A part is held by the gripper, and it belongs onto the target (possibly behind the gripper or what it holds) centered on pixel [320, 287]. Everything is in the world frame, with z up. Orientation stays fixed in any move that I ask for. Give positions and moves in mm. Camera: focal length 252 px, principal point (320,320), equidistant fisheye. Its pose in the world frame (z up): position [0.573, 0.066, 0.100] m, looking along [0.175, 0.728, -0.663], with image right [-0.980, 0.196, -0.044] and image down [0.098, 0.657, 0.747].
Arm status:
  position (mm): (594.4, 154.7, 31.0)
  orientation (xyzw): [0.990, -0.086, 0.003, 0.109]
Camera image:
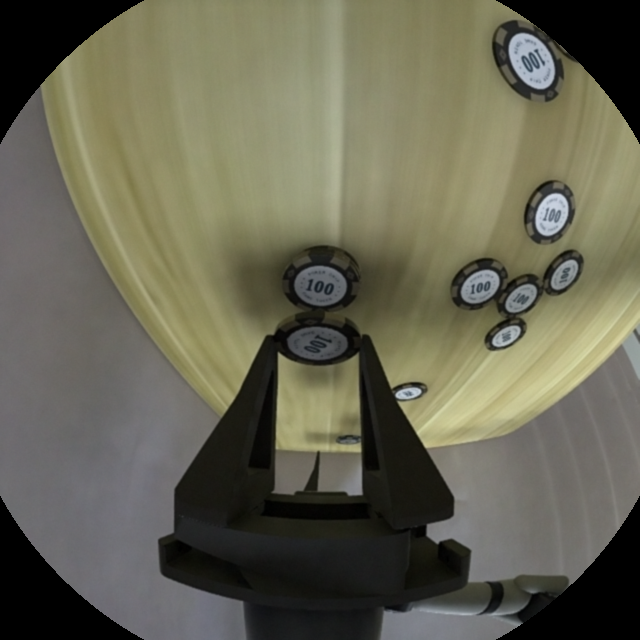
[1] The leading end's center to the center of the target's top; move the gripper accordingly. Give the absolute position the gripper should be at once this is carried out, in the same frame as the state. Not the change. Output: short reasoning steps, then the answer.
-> Now at (594.4, 154.7, 31.0)
Move by (-1.2, -6.1, -28.6)
x: 594.4 - 1.2 = 593.2
y: 154.7 - 6.1 = 148.6
z: 31.0 - 28.6 = 2.4
=> (593.2, 148.6, 2.4)
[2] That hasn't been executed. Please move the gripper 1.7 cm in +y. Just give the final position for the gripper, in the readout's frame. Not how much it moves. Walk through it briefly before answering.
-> Now at (594.4, 154.7, 31.0)
Move by (0.0, 17.0, 0.0)
x: 594.4 + 0.0 = 594.4
y: 154.7 + 17.0 = 171.7
z: 31.0 + 0.0 = 31.0
=> (594.4, 171.7, 31.0)
